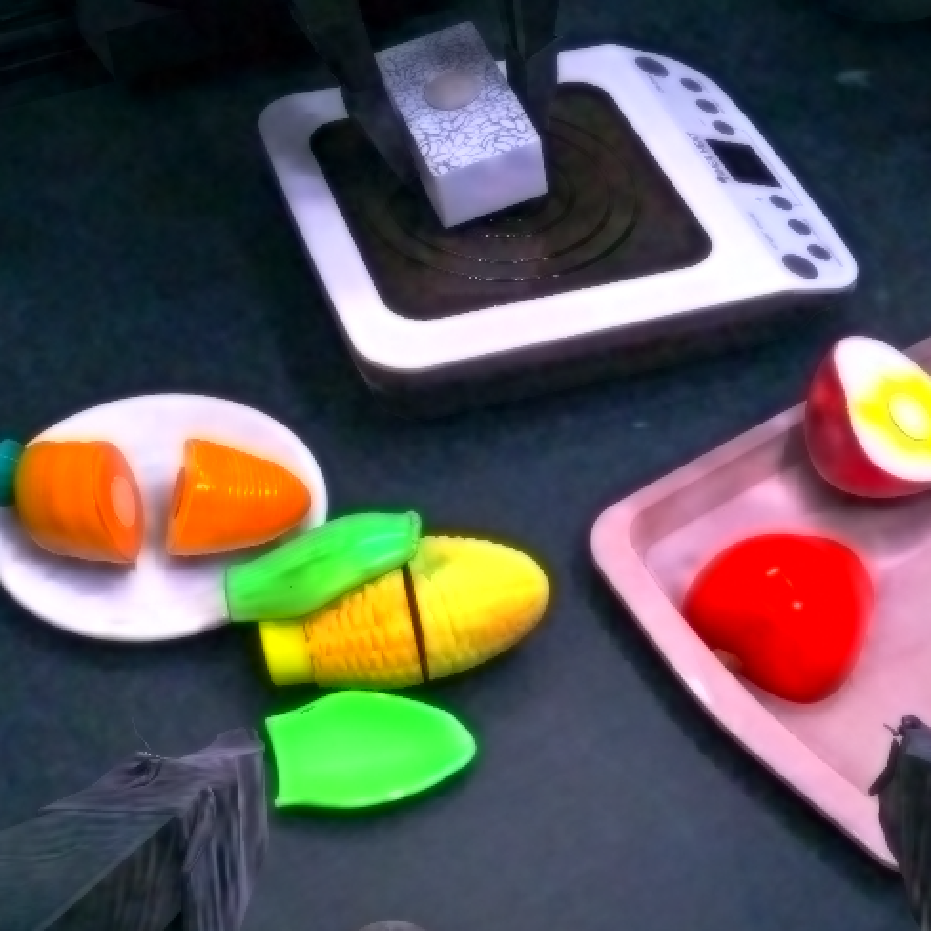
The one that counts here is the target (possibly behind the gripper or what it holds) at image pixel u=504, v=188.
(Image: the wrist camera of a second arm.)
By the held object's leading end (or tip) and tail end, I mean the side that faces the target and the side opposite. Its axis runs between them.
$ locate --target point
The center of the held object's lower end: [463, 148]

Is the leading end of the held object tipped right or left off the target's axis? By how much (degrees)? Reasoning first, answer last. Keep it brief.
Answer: Leading end at [463, 148]
20 mm back along its center line: [453, 96]
If it were straight, that would be at [463, 92]
The difference has a component of 10.7 px left
At about 3.05 px/mm, that's 10.7 / 3.05 = 3.5 mm
Its tail end leans asin(3.5 / 20) = 10° that way, so its leading end points right
Answer: right, 10°
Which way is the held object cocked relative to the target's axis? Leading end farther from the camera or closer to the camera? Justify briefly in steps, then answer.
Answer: If it were straight, the held object would be seen about 58° from end-on
It's seen about 54° from end-on
Its tail end leans 58 - 54 = 4° closer to the camera, so its leading end points farther from the camera
Answer: farther
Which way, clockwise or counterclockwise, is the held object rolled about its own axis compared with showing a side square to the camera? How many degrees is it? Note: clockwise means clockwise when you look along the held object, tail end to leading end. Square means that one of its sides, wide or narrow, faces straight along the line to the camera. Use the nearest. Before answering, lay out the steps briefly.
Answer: Across its leading end, its midline runs from [413, 166] to [513, 131]
Square to the camera, that would run from [411, 160] to [515, 137]
So it's rolled about 11° counterclockwise
Answer: counterclockwise, 11°
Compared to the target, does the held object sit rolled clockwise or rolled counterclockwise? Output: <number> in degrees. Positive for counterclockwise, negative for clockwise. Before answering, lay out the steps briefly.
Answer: Across its leading end, its midline runs from [413, 166] to [513, 131]
Matched to the target, that would run from [413, 167] to [512, 130]
So it's rolled about 1° clockwise
Answer: -1
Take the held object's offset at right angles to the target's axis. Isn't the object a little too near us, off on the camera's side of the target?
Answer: No
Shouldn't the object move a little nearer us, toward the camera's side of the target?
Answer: Yes
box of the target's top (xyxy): [242, 40, 795, 377]
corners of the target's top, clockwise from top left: [242, 99], [613, 40], [795, 286], [365, 377]
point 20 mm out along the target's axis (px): [506, 133]
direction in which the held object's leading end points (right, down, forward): [0.13, 0.49, 0.86]
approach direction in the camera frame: [-0.04, 0.56, 0.83]
